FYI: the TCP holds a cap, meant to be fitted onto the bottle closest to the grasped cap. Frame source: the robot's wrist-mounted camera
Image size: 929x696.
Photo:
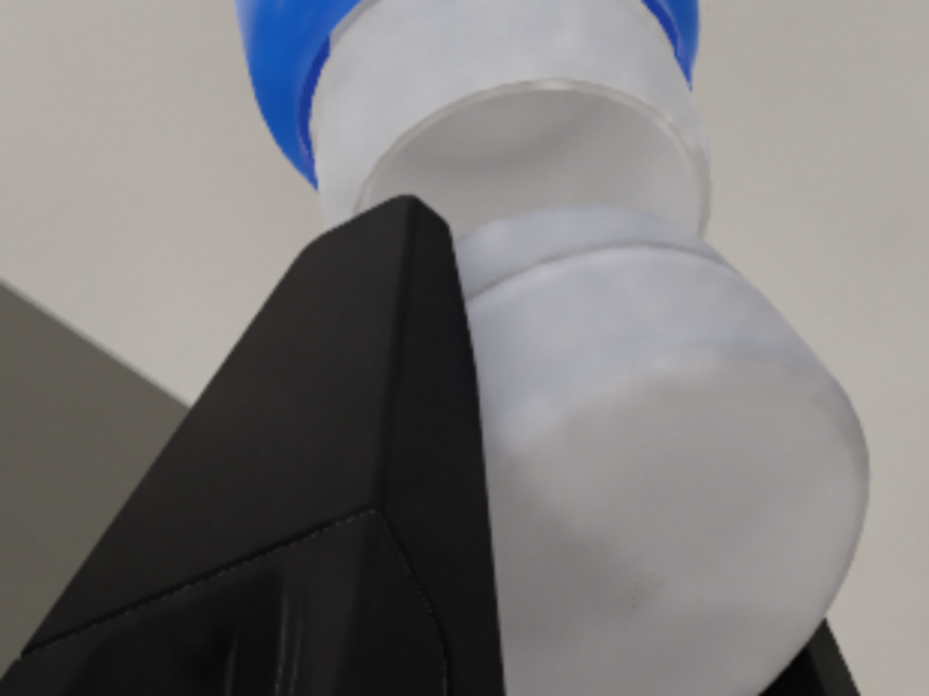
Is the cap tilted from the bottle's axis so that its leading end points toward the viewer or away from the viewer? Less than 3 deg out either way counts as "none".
Away

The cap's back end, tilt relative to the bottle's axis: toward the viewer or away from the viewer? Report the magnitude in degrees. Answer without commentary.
Toward, 5 deg

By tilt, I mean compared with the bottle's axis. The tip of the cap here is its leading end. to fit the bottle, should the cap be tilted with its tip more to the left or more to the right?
right

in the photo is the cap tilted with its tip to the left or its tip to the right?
left

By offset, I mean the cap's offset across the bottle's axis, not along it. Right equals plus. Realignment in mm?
4.6 mm

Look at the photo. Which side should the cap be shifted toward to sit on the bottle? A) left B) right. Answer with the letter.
B

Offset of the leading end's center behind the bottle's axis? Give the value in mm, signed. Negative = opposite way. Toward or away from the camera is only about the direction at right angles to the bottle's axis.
2.5

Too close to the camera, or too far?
Too far.
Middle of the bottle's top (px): (528, 226)
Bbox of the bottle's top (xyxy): [339, 71, 711, 362]
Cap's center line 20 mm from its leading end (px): (643, 587)
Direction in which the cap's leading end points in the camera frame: [-0.44, -0.47, 0.76]
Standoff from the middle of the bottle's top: 19.9 mm
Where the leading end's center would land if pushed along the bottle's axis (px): (482, 261)
